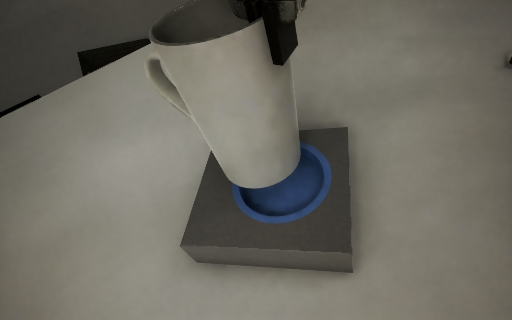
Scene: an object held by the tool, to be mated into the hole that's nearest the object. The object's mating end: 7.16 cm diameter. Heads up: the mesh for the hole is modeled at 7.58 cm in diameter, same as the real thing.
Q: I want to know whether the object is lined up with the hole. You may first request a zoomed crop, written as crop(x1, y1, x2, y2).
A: crop(180, 0, 490, 310)
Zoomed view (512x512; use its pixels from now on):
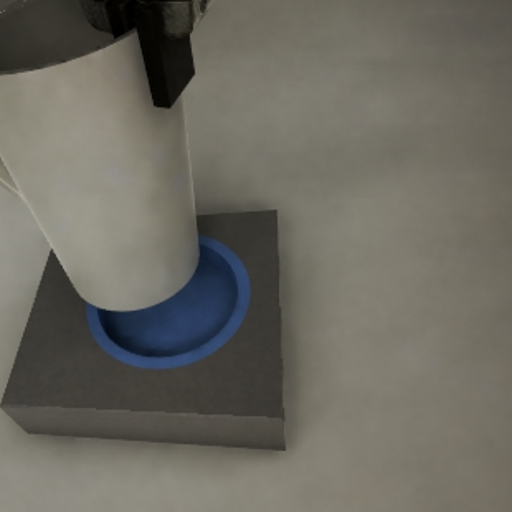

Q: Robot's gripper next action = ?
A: Swing the object's back end 2.7° left and 4.5° toward the camera, pivoting on its bottom. Move the object 9.4 mm right and 17.9 mm toward the camera. Then guide it straight in.

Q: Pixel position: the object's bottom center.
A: (134, 261)

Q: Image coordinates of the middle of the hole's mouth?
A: (165, 294)

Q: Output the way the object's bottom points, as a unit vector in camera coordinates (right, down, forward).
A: [0.23, 0.69, 0.68]

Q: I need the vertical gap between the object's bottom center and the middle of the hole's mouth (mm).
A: 13.0

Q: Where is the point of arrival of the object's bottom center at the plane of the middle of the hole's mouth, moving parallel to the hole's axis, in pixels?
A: (140, 276)

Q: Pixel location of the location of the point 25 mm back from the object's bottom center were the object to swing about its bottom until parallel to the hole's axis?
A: (122, 230)
